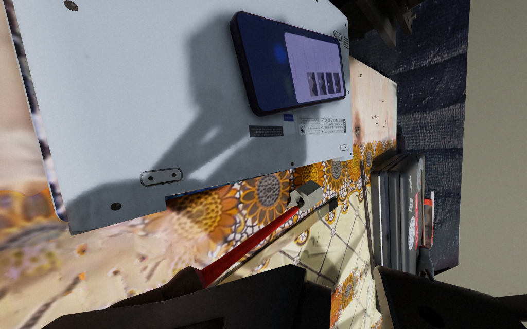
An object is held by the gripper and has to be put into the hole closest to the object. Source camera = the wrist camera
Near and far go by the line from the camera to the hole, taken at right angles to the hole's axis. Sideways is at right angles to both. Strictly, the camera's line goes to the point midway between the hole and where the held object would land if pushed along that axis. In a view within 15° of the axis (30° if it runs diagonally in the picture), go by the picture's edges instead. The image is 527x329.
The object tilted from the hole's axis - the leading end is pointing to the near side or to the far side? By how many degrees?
Far side, 9.5°

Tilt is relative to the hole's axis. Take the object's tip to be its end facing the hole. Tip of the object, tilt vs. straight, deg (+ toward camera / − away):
-9.5°

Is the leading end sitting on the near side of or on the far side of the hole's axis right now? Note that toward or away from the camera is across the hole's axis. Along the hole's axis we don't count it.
Near side

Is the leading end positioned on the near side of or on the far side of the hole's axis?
Near side

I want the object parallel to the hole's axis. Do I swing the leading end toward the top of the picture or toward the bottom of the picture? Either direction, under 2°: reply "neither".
neither
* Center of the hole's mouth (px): (299, 200)
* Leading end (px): (304, 202)
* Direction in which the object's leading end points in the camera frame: [0.69, -0.19, 0.69]
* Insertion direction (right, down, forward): [0.75, -0.30, 0.58]
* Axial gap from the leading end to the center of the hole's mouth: 4 mm
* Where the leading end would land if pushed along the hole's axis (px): (307, 200)
